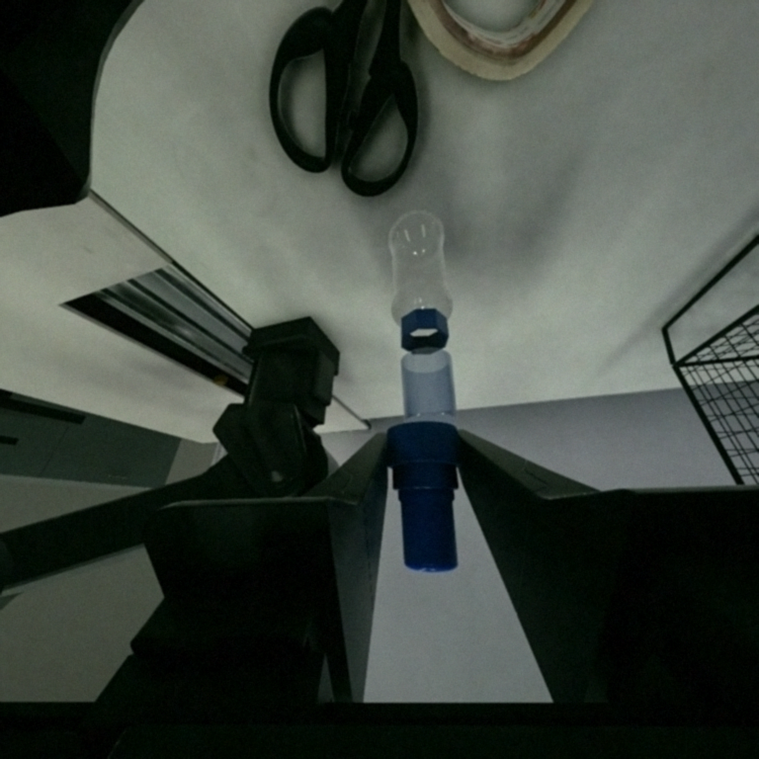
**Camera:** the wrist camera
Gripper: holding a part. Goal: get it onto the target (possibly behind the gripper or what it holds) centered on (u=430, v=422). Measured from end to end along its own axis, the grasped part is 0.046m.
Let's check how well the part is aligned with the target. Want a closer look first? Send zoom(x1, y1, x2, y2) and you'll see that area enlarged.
zoom(260, 300, 520, 560)
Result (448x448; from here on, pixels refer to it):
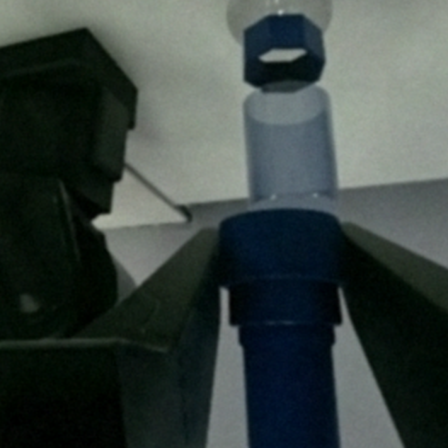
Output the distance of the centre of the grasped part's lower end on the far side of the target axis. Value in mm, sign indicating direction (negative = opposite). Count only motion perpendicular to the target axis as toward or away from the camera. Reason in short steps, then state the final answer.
Leading end at [277, 224], target at [294, 210]
Gap along the axis ≈ 2.8 mm
Pushed straight on, it lands at [277, 213]
Its miss has a component of 2.1 px away from the camera
Scale that way ≈ 1.34 px/mm
Offset = 2.1 / 1.34 = 1.6 mm
So: 1.6
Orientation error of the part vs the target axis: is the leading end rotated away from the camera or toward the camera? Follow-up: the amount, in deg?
Toward, 2°
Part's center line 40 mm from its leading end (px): [292, 427]
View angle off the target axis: 72°
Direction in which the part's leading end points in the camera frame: [0.00, -0.90, 0.44]
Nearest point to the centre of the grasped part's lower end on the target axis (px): [295, 221]
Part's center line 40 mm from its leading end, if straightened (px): [290, 428]
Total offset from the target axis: 4.3 mm
